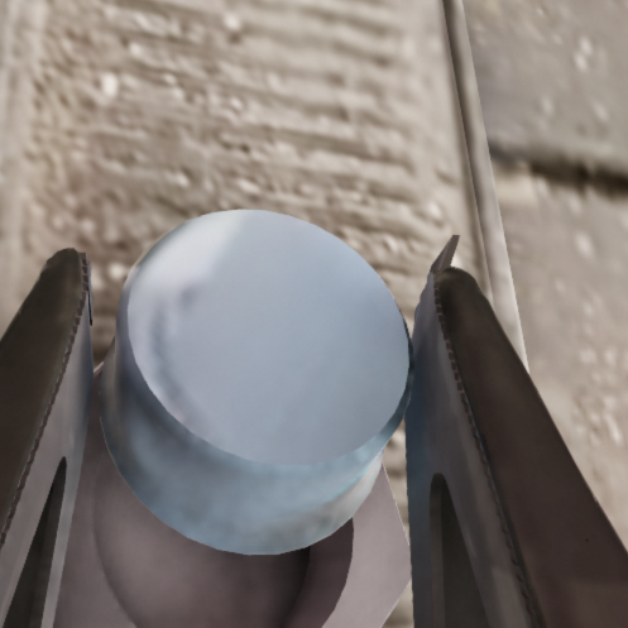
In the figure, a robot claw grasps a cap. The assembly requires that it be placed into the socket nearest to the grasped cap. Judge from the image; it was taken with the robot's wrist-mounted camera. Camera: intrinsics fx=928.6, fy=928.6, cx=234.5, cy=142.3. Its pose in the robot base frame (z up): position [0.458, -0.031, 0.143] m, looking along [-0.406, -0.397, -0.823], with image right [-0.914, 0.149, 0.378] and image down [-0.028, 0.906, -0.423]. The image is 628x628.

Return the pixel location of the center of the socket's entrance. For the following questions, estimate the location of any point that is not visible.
(228,512)

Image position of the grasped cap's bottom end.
(242,406)

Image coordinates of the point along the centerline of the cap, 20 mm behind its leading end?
(280,326)

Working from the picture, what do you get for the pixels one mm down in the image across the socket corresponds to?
8.4

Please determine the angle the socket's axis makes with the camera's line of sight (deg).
22.5°

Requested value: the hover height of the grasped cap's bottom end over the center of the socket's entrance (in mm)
13.6 mm

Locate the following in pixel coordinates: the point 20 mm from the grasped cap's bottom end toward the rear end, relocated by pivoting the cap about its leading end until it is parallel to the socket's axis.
(319,369)

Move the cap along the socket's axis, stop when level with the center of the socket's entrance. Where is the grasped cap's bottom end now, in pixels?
(202,426)

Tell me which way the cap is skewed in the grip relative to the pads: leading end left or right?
left

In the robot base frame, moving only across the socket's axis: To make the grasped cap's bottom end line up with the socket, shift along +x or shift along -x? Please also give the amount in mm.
-x, 2.0 mm

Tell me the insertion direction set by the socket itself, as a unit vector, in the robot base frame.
[0.00, 0.00, -1.00]

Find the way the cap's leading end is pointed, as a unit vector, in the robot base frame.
[-0.15, 0.24, -0.96]

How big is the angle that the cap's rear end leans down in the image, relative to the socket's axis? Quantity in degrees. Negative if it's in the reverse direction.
-15.3

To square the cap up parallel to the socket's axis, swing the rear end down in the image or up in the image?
down

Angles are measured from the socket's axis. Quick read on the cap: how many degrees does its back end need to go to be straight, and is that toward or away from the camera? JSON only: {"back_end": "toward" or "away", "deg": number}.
{"back_end": "away", "deg": 6.1}

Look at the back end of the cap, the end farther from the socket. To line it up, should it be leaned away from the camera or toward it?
Away

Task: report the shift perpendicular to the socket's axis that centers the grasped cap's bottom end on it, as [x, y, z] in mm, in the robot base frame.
[-2.0, 10.8, 0.0]
